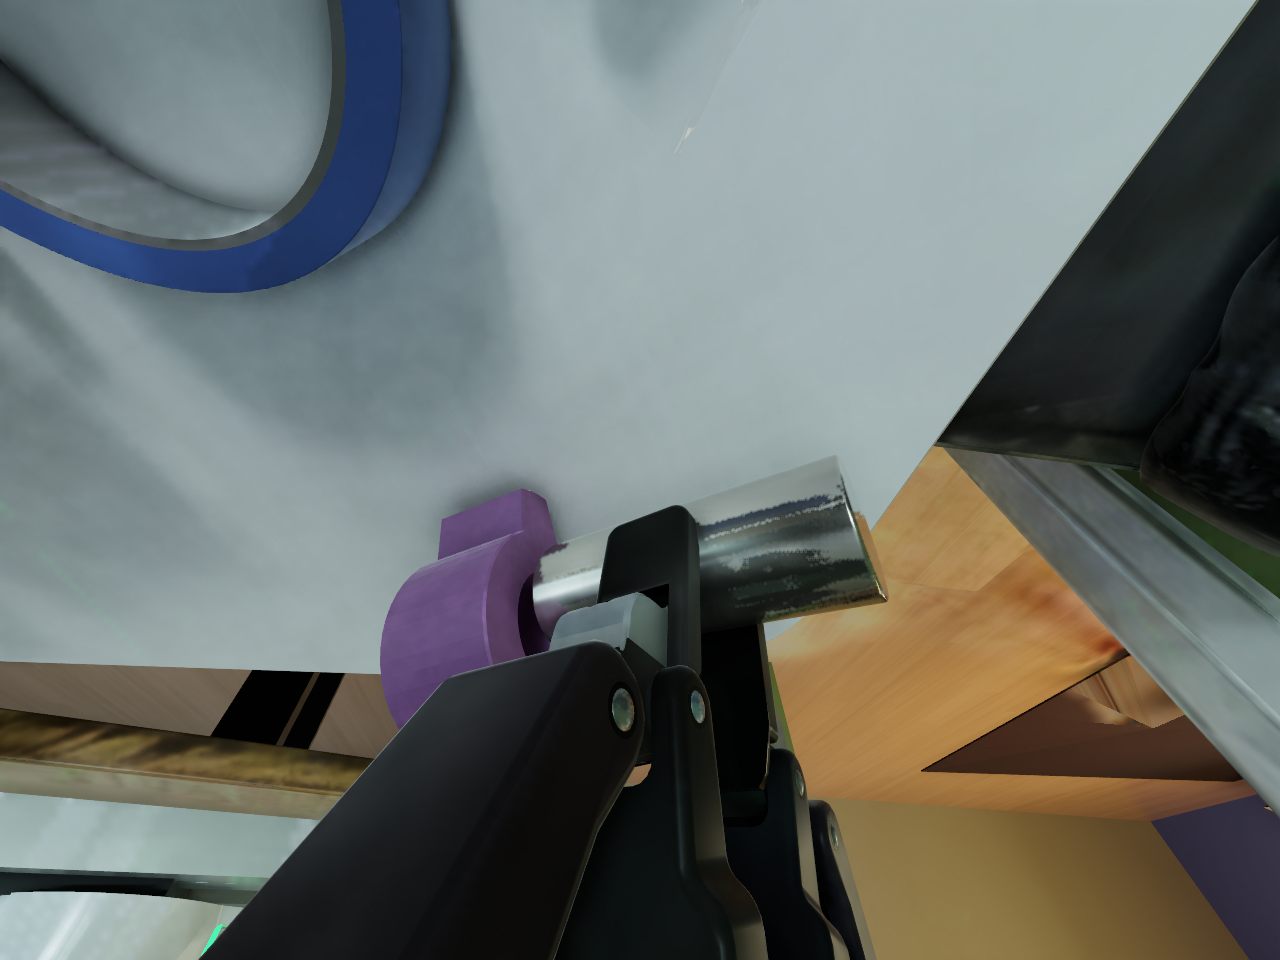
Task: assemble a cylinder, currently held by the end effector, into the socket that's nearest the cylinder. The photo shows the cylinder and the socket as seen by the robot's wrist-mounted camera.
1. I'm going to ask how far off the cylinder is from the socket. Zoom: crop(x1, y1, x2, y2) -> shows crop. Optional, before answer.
crop(400, 270, 1000, 870)
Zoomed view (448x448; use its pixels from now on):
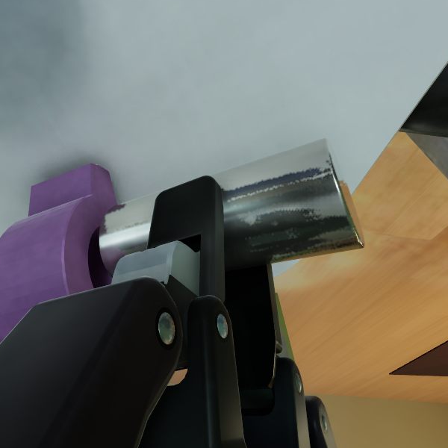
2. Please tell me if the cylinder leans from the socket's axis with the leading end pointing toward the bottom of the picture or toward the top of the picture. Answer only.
up
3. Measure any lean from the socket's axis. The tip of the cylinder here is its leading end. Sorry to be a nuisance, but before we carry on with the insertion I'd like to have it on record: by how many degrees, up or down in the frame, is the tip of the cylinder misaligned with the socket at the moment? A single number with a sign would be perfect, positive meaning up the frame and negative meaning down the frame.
+3°
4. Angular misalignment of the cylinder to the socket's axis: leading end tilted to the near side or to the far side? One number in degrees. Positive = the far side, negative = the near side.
12
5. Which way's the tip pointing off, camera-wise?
Away from the camera.
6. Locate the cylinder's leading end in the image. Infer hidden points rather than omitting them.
(127, 244)
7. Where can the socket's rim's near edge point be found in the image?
(89, 274)
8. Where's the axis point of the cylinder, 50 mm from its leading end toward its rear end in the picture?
(243, 215)
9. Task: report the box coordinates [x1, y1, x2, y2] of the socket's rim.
[88, 224, 135, 312]
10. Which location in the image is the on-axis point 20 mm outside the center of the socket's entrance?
(158, 253)
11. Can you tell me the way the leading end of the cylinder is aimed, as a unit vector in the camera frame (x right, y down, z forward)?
[-0.83, 0.31, 0.46]
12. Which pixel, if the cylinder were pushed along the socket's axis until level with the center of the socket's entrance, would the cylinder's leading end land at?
(109, 249)
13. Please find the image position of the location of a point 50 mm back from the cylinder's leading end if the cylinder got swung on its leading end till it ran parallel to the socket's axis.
(248, 207)
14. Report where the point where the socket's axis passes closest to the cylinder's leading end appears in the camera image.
(132, 260)
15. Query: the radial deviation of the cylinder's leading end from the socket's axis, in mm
6.8 mm
